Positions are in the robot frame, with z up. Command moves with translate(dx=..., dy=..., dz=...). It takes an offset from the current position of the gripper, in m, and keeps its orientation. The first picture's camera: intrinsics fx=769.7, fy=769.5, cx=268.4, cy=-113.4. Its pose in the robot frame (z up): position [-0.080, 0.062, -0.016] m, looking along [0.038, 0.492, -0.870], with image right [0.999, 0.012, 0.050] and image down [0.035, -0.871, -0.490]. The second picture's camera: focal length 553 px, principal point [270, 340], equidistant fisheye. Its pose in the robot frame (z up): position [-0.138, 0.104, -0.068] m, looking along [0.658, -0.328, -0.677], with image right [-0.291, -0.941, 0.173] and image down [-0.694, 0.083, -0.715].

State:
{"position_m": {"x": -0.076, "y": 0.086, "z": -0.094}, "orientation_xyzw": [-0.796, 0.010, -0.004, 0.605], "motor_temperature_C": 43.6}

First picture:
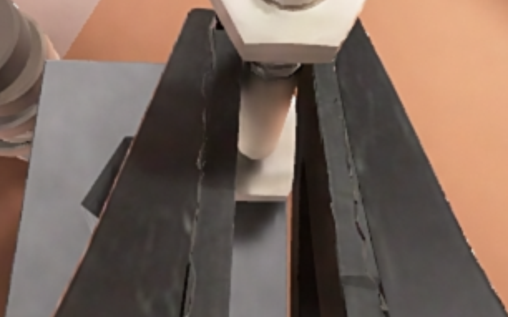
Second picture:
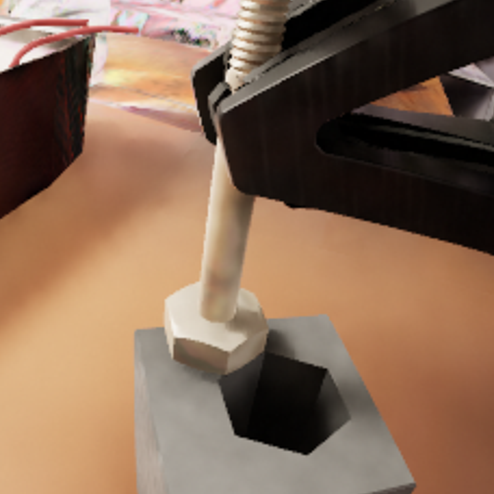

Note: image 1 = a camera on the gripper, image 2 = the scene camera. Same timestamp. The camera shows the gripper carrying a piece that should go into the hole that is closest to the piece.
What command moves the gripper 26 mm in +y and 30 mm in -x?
translate(dx=-0.030, dy=0.026, dz=0.000)
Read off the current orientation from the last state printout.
[-0.796, 0.010, -0.004, 0.605]
